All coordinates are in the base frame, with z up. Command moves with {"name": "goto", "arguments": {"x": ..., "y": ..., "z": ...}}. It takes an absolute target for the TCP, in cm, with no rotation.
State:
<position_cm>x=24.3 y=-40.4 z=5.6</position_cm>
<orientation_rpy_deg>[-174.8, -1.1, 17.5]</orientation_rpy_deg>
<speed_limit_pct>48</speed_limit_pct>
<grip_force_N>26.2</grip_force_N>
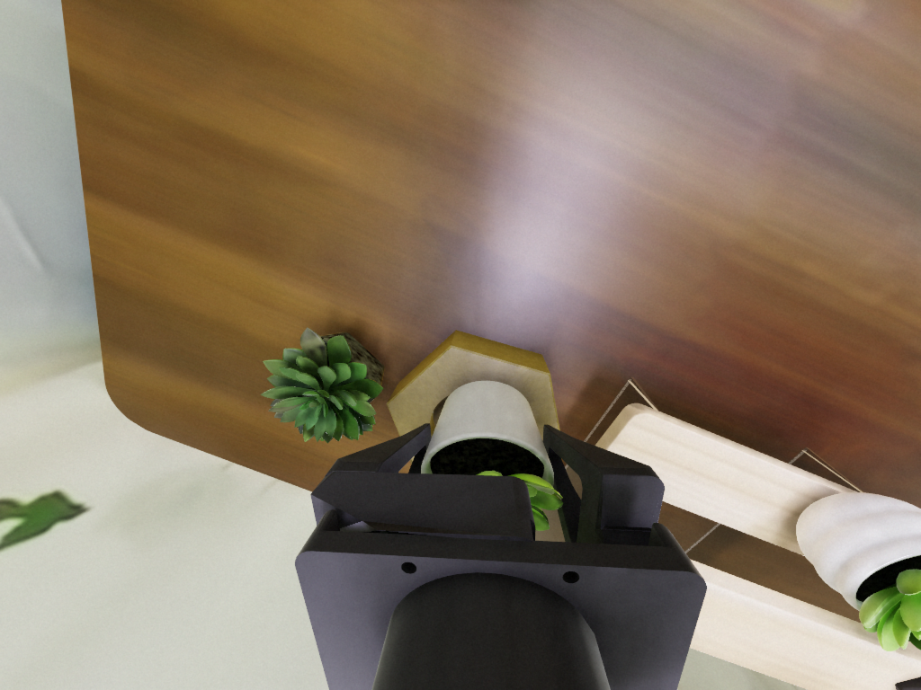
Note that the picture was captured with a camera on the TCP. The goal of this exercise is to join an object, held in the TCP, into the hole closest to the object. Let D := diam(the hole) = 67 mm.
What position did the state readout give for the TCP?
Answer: x=24.3 y=-40.4 z=5.6
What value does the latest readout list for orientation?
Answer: [-174.8, -1.1, 17.5]
